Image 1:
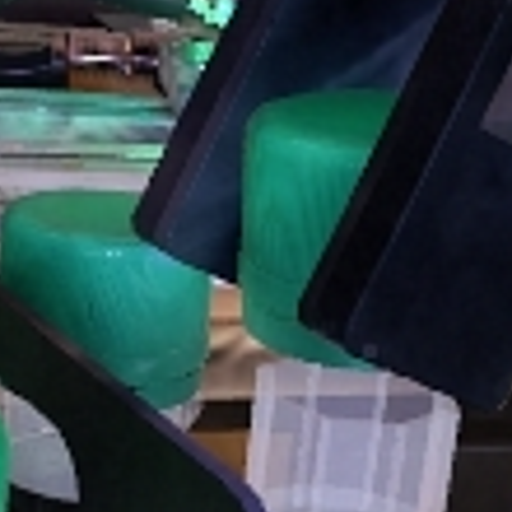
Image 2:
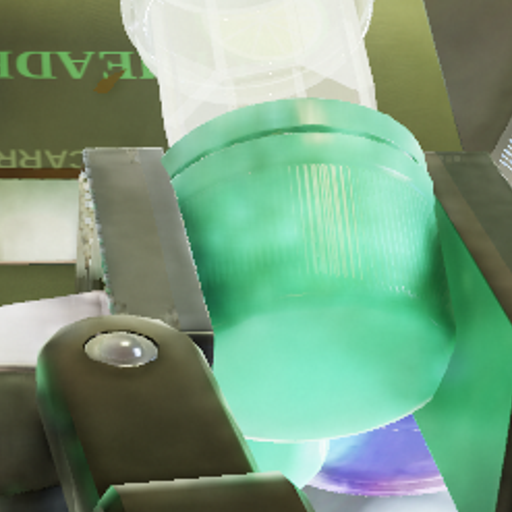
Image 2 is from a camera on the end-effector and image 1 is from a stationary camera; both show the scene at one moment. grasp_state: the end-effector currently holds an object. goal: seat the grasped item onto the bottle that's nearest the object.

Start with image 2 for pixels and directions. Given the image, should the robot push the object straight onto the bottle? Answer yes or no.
No. Tilt the object's rear end 2.1 deg to the right and 4.9 deg toward the viewer, pivoting on its leading end. Then push it straight on.

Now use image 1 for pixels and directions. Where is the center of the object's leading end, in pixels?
(371, 324)

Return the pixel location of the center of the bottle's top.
(357, 388)

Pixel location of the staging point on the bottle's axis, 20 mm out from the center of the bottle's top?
(384, 194)

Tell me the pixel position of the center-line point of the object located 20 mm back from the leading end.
(381, 125)

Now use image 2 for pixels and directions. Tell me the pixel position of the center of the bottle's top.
(272, 133)

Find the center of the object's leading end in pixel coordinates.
(285, 184)

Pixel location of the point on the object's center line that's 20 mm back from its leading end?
(310, 369)

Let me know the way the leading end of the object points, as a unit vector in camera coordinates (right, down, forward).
[0.00, -0.82, 0.58]

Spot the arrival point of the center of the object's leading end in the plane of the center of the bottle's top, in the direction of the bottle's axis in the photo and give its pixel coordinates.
(275, 130)

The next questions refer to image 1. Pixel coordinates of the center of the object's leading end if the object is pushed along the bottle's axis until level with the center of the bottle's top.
(362, 389)

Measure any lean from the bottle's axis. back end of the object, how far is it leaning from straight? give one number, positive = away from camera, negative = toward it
-2.6°
